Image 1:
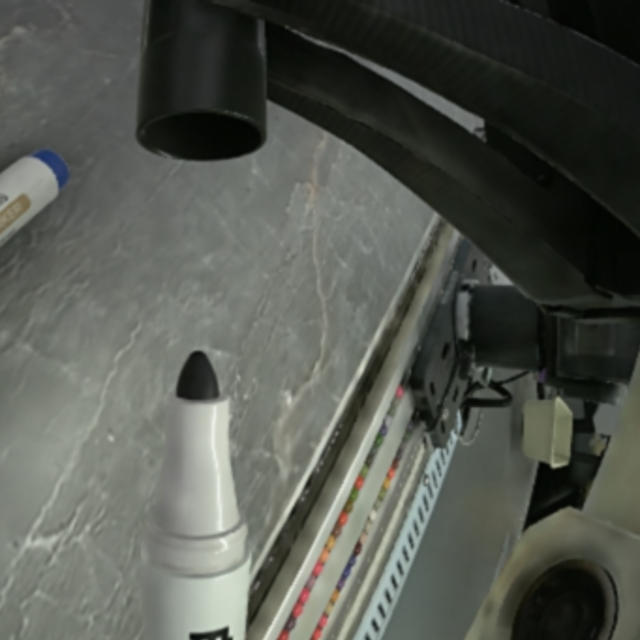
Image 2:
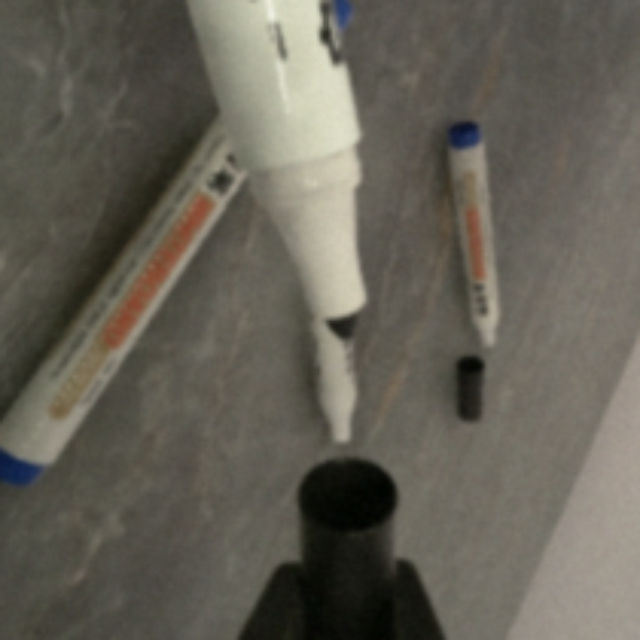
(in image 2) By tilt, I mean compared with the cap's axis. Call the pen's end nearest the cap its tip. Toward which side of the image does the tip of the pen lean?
Right
